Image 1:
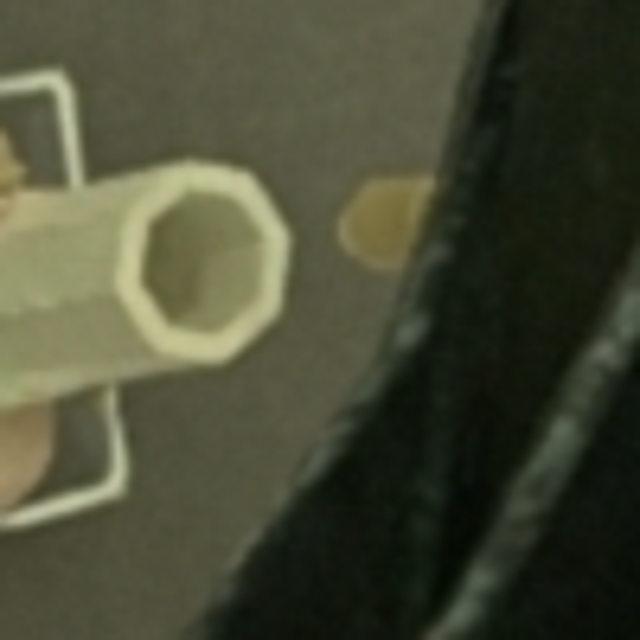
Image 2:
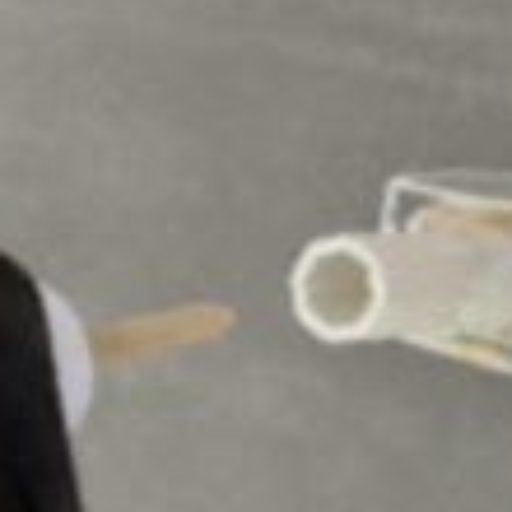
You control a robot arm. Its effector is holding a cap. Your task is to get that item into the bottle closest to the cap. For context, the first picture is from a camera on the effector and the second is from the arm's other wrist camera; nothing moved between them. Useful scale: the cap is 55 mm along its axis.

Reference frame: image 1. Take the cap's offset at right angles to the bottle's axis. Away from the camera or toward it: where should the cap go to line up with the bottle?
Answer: Away from it

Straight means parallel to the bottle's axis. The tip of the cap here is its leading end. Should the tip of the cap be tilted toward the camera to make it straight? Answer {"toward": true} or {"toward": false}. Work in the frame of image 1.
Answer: {"toward": true}

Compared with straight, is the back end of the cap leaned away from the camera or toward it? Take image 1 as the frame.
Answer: Toward the camera

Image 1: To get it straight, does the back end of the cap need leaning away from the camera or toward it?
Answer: Away from the camera
